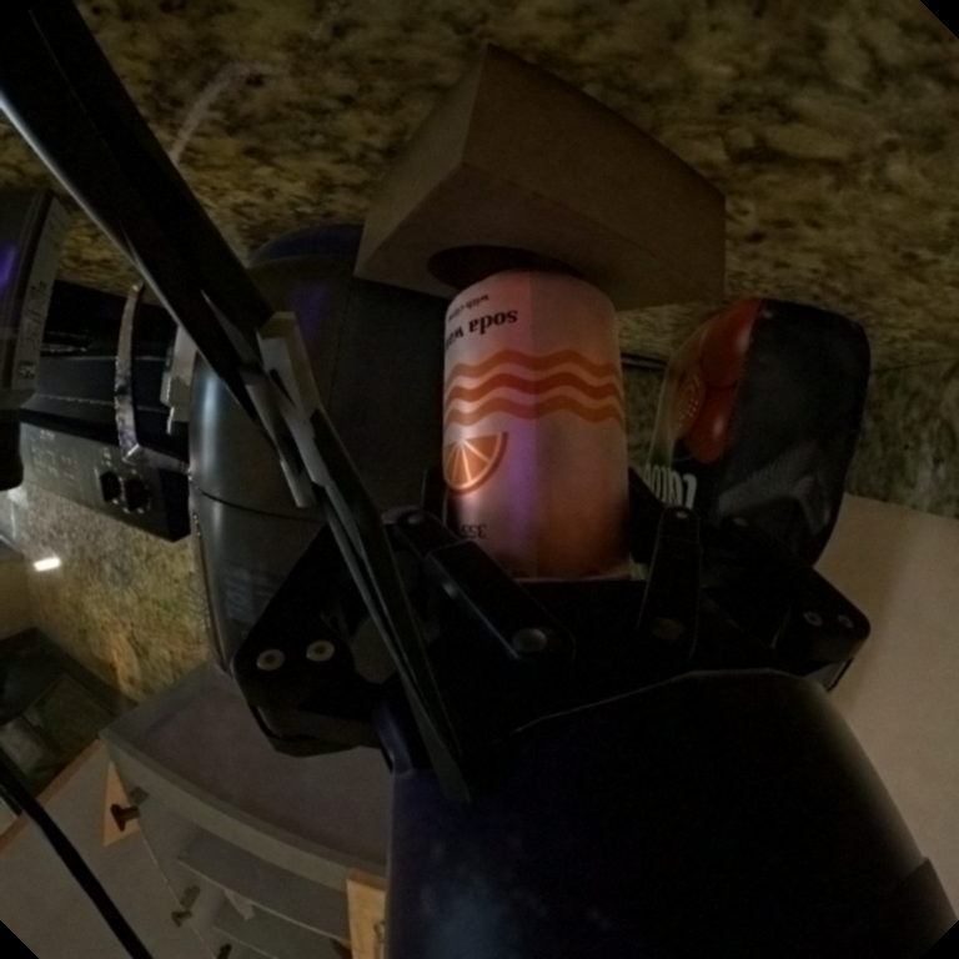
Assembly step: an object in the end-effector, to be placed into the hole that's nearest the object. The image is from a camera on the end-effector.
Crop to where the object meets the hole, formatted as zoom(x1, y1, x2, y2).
zoom(220, 140, 740, 660)
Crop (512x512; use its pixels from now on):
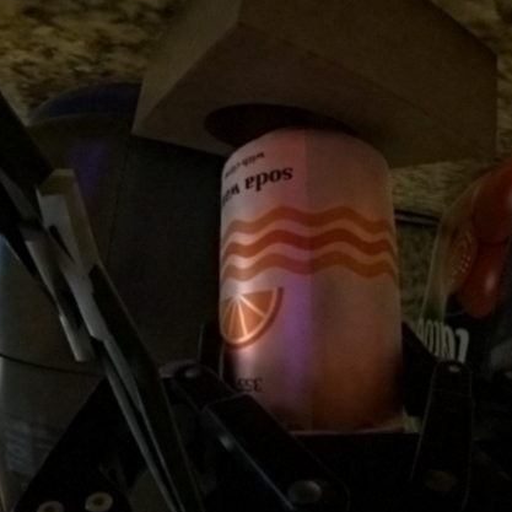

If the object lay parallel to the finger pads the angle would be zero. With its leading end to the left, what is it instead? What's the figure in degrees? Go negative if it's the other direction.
0

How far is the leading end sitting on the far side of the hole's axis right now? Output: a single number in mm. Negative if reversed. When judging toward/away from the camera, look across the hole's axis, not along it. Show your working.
Leading end at (304, 155), hole at (283, 136)
Gap along the axis ≈ 7.0 mm
Pushed straight in, it lands at (307, 139)
Its miss has a component of 1.0 px nearer to the camera
Scale that way ≈ 0.78 px/mm
Offset = 1.0 / 0.78 = 1.3 mm
Answer: -1.3

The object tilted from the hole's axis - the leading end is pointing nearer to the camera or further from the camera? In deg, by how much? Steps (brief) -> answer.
If it were straight, the object would be seen about 73° from end-on
It's seen about 61° from end-on
Its back end leans 73 - 61 = 12° nearer to the camera, so its leading end points further from the camera
Answer: 12° further

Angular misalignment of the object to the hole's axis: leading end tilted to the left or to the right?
left

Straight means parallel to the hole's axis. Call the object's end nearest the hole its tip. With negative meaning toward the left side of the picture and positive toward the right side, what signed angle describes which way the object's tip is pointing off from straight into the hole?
-9°
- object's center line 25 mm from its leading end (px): (307, 210)
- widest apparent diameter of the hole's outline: 164 px
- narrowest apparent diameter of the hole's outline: 53 px
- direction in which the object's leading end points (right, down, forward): [0.00, -0.99, 0.11]
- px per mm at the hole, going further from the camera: 0.8
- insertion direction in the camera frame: [0.15, -0.98, -0.12]
